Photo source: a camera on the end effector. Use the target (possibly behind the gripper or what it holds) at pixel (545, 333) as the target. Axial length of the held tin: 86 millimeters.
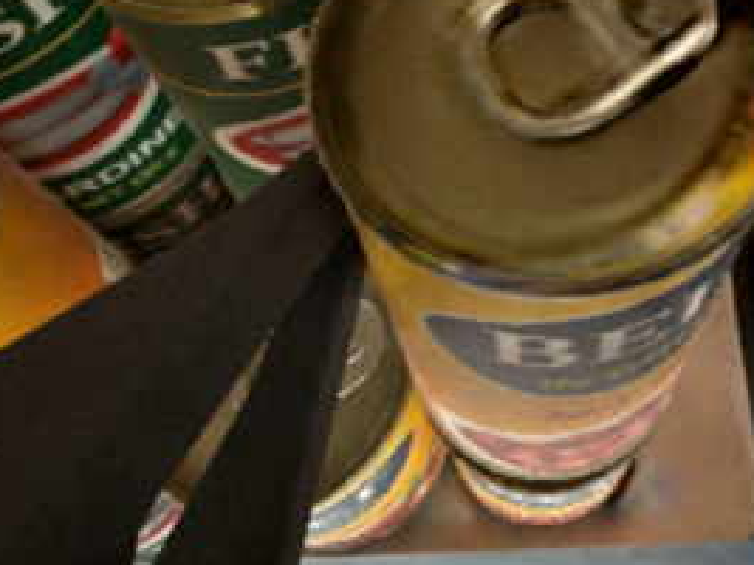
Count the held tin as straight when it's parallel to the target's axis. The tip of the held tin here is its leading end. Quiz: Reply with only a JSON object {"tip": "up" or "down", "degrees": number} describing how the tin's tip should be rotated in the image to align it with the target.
{"tip": "up", "degrees": 3}
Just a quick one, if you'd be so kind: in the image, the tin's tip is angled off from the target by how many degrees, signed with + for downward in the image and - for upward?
+3°
